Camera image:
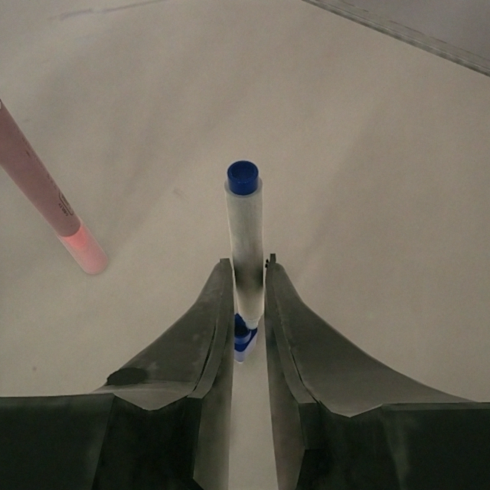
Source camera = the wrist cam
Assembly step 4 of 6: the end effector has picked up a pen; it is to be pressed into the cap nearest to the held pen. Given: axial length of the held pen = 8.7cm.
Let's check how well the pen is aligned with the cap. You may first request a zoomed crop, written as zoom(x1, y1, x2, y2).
zoom(200, 280, 300, 380)
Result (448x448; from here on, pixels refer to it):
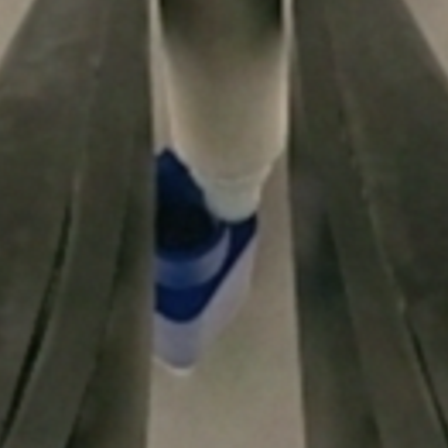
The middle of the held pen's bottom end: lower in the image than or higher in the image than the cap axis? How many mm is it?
lower, 0.3 mm
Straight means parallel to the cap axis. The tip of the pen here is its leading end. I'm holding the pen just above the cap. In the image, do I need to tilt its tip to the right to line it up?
No
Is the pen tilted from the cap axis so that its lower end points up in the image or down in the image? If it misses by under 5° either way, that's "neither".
down
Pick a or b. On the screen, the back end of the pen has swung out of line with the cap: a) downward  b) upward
b
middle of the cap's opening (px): (179, 210)
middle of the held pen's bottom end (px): (233, 212)
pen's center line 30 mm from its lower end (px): (223, 41)
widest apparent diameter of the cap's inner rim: 84 px
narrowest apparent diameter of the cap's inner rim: 82 px
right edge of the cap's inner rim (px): (221, 210)
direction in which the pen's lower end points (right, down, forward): [0.04, 0.57, 0.82]
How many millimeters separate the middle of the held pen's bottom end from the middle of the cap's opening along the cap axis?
Hard to tell from nearly end-on: probably 0 to 9 mm. A side view would settle it.
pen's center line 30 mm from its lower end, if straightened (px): (244, 106)
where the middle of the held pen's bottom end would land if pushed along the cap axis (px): (233, 214)
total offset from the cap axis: 4.8 mm
